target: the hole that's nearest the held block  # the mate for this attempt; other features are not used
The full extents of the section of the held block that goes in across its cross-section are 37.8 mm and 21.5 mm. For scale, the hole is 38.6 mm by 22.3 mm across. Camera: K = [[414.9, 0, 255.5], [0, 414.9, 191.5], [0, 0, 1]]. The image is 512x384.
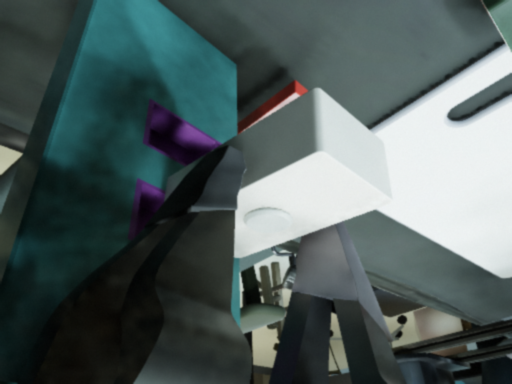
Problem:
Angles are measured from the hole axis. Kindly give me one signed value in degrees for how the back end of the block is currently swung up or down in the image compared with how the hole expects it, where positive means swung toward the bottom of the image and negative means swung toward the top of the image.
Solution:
+3°
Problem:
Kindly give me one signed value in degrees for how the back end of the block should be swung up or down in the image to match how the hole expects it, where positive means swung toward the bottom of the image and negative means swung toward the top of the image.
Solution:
-3°
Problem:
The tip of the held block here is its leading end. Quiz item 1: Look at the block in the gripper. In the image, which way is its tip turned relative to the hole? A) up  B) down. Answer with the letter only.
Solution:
A
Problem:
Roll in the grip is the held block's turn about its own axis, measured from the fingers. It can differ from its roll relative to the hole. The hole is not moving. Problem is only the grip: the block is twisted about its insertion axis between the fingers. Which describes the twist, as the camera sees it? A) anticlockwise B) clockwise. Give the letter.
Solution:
A
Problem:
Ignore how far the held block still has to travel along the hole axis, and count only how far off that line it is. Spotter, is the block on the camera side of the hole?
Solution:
No
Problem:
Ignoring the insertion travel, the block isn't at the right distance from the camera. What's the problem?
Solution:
It's too far from the camera.
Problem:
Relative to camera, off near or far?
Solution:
Far
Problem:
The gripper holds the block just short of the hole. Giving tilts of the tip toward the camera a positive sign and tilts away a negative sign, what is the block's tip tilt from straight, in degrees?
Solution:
-5°
